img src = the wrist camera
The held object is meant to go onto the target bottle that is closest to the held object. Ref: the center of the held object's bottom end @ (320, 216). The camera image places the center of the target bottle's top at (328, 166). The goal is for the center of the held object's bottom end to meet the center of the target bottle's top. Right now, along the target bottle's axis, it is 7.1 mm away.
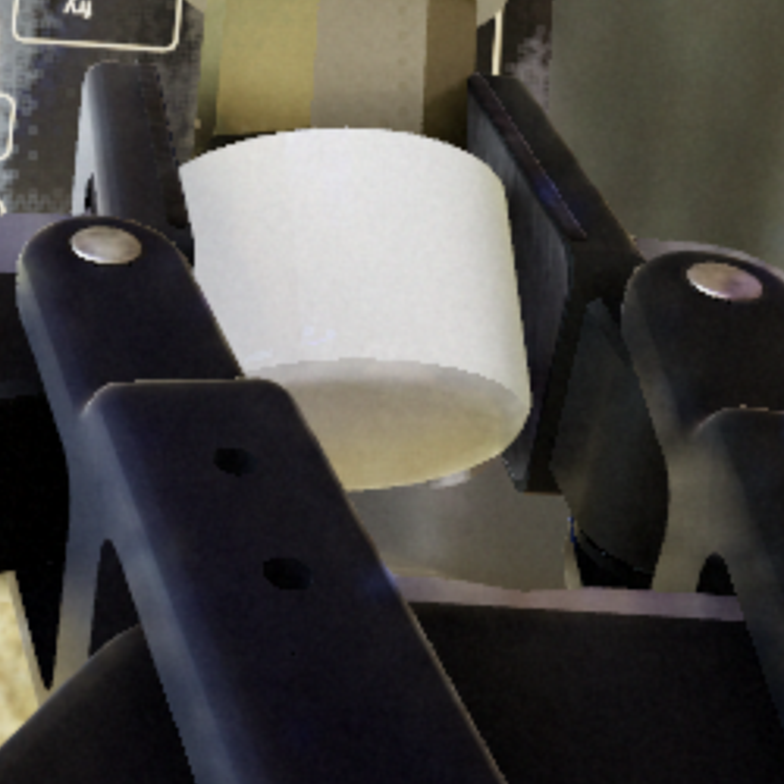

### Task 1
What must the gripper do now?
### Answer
Tilt the held object's tail end 8° to the left and 13° further from the camera, pivoting on its leading end. Shift the held object 9 mm further from the camera. Then slide it straight on.
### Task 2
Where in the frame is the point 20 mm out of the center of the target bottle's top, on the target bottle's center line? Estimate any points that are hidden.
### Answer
(314, 381)
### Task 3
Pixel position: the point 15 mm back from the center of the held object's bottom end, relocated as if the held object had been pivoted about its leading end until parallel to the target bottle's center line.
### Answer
(308, 389)
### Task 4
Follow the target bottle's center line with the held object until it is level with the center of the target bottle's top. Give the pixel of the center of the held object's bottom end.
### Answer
(325, 138)
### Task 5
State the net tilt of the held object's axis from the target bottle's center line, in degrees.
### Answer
15°
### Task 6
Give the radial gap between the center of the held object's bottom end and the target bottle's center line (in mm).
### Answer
9 mm
